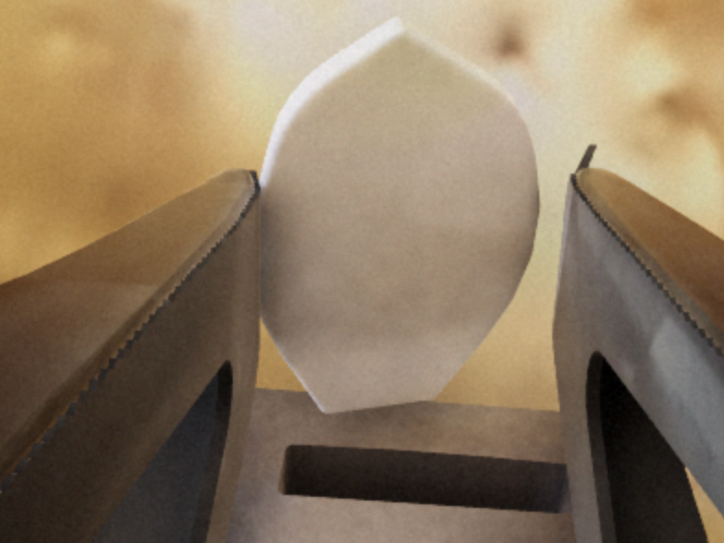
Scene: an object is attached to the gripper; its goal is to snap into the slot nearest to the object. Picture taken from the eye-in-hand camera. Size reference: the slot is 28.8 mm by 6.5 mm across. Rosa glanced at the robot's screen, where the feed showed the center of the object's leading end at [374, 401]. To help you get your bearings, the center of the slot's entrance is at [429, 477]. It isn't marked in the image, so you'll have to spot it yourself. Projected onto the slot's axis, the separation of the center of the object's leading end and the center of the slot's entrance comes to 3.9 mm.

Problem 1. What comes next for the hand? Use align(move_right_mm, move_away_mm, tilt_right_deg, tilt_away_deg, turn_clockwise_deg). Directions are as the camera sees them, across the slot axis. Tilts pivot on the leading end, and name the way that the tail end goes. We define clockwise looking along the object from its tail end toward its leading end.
align(6.5, -5.3, 0, -1, 10)
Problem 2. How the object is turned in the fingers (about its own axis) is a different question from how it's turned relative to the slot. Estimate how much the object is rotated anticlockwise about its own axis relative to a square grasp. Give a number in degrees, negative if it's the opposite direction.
10
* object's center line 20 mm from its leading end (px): [392, 237]
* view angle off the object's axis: 46 degrees
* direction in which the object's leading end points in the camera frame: [-0.13, 0.88, 0.46]
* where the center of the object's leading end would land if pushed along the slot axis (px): [371, 428]
